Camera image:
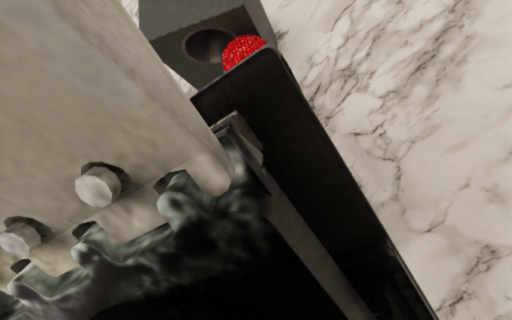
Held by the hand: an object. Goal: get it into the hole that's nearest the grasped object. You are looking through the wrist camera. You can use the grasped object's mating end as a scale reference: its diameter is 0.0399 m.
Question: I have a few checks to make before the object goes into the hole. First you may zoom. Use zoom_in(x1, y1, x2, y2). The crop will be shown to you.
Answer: zoom_in(160, 0, 350, 190)
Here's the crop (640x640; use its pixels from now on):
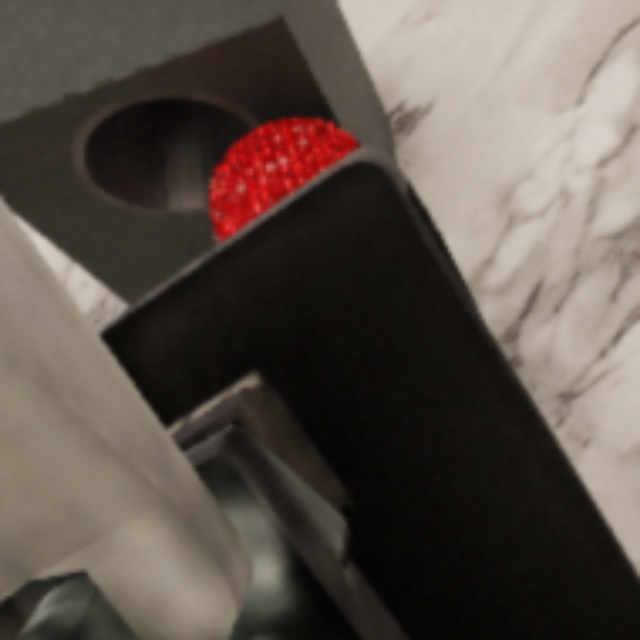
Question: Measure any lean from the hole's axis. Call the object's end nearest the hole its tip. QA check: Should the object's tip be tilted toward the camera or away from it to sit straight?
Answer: The tip should be tilted 18° toward the camera.
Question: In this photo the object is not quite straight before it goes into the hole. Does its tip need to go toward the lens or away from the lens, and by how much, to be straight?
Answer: Toward the lens, 18°
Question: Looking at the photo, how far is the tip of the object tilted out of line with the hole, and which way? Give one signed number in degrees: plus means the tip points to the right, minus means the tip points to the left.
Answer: -5°
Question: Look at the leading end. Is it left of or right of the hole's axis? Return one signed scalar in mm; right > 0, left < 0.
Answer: 27
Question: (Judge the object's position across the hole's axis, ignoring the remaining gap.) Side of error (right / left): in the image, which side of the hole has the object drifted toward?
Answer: Right
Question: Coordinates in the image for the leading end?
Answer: x=289, y=186
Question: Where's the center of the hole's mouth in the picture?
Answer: x=173, y=159
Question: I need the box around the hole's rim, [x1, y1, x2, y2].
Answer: [83, 98, 260, 210]
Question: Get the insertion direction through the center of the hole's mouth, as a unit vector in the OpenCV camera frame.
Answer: [-0.12, -0.96, 0.24]
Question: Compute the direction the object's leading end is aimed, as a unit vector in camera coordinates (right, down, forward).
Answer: [-0.20, -0.83, 0.51]
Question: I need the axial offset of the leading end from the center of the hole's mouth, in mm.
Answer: 12
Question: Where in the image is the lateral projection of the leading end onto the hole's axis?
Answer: x=178, y=202
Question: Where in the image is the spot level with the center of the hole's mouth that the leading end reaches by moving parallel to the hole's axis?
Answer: x=283, y=143
